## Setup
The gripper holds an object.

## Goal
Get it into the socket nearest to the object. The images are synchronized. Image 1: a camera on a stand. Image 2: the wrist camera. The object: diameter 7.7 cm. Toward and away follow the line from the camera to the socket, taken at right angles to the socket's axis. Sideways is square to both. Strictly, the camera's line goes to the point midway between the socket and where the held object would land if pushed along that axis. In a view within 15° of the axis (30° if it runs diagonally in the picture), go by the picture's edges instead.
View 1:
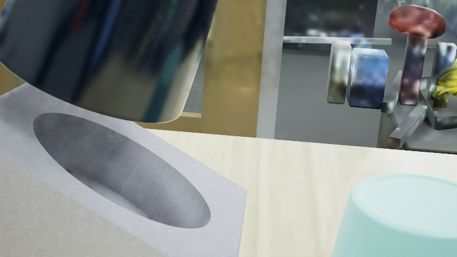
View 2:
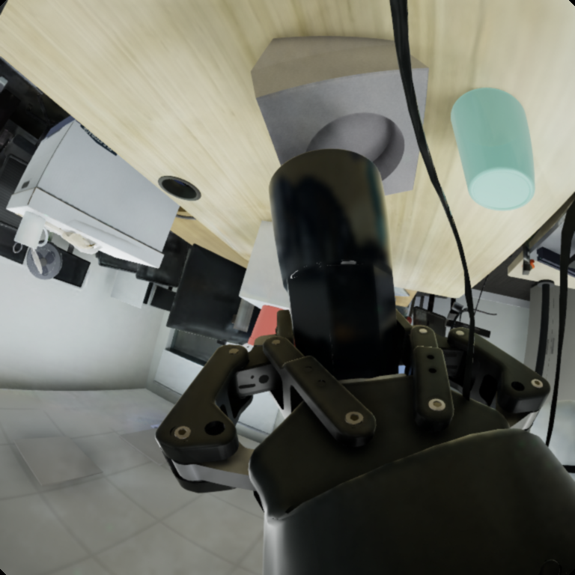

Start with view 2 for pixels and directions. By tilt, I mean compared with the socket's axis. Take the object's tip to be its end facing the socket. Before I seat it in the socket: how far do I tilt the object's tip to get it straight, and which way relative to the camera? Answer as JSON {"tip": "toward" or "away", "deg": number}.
{"tip": "away", "deg": 3}

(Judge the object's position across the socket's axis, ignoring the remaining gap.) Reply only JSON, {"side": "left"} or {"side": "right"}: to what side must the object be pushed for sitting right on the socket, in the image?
{"side": "right"}

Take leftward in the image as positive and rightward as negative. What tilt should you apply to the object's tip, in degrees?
8°
